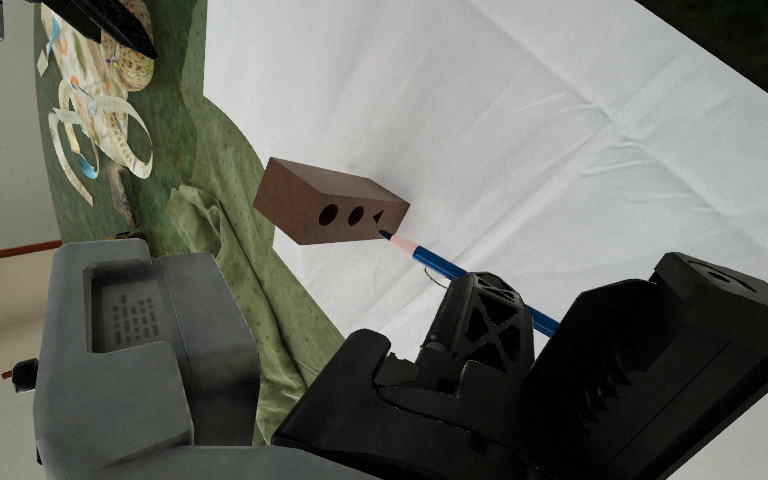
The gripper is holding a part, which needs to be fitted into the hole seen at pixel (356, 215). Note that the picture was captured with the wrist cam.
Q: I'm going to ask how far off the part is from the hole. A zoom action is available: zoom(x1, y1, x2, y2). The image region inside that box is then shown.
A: zoom(320, 180, 440, 300)
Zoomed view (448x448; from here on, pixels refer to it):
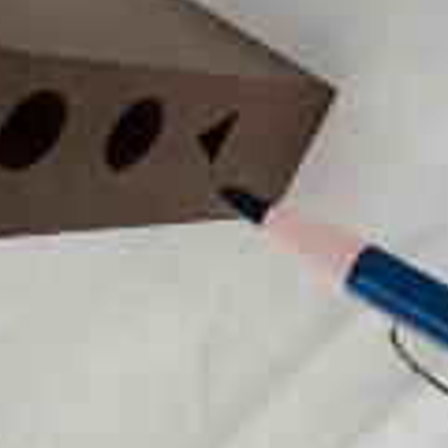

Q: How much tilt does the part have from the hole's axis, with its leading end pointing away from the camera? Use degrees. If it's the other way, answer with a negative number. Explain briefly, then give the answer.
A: Leading end at [220, 190]
30 mm back along its center line: [419, 302]
If it were straight, that would be at [406, 320]
The difference has a component of 2.0 px further from the camera
At about 2.16 px/mm, that's 2.0 / 2.16 = 0.9 mm
Its rear end leans asin(0.9 / 30) = 2° that way, so its leading end points nearer to the camera
Final answer: -2

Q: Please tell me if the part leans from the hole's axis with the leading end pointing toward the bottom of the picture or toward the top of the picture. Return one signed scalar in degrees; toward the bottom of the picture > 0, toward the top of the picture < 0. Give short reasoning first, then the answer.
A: Leading end at [220, 190]
30 mm back along its center line: [419, 302]
If it were straight, that would be at [406, 320]
The difference has a component of 22.0 px toward the top of the picture
At about 8.36 px/mm, that's 22.0 / 8.36 = 2.6 mm
Its rear end leans asin(2.6 / 30) = 5° that way, so its leading end points toward the bottom of the picture
Final answer: 5

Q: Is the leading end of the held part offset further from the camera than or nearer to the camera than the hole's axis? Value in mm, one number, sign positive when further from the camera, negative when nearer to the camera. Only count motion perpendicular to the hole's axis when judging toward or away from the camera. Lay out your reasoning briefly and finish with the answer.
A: Leading end at [220, 190], hole at [134, 134]
Gap along the axis ≈ 10.5 mm
Pushed straight in, it lands at [162, 149]
Its miss has a component of 30.9 px further from the camera
Scale that way ≈ 3.82 px/mm
Offset = 30.9 / 3.82 = 8.1 mm
Final answer: 8.1

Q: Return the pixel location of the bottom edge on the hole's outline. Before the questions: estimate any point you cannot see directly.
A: [110, 168]

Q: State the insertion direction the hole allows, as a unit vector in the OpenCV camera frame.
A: [-0.75, -0.53, 0.40]
